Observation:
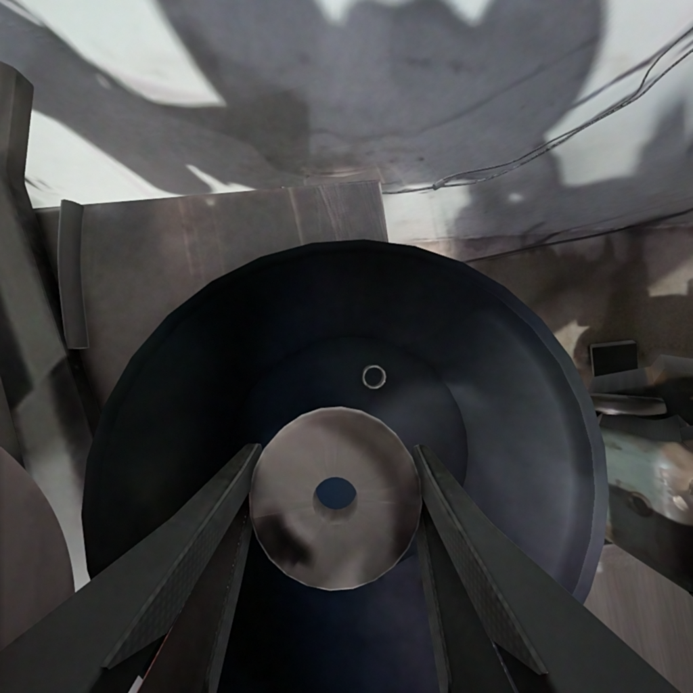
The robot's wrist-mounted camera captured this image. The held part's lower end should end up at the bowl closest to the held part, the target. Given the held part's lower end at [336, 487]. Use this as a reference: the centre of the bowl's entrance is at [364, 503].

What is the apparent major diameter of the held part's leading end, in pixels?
167

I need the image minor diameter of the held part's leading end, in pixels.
159

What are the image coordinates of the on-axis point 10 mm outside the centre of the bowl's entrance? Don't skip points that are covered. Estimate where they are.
[368, 521]

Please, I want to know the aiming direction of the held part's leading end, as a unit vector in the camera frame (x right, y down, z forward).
[0.00, 0.09, 1.00]

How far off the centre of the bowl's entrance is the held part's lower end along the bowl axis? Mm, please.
6.6 mm

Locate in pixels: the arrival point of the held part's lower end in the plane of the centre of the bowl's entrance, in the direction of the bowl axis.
[335, 478]

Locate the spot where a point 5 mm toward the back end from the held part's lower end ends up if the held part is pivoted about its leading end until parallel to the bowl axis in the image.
[336, 496]

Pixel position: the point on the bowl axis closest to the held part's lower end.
[366, 515]

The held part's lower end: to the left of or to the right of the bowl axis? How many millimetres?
8.8 mm left

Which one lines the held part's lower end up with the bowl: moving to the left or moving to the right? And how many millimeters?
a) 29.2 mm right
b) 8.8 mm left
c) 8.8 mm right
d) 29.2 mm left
c

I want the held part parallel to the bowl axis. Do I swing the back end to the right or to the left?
Right

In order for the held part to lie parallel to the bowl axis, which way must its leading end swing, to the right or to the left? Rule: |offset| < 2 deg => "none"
Left

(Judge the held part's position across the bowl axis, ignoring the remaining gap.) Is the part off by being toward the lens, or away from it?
Toward the lens, 11.1 mm.

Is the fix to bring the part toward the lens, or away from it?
Away from the lens, 11.1 mm.

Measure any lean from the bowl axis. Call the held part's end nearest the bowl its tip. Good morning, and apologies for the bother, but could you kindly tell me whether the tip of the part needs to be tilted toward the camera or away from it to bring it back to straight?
Toward

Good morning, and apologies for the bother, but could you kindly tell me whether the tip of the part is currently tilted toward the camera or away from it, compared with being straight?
Away

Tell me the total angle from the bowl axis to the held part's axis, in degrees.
6
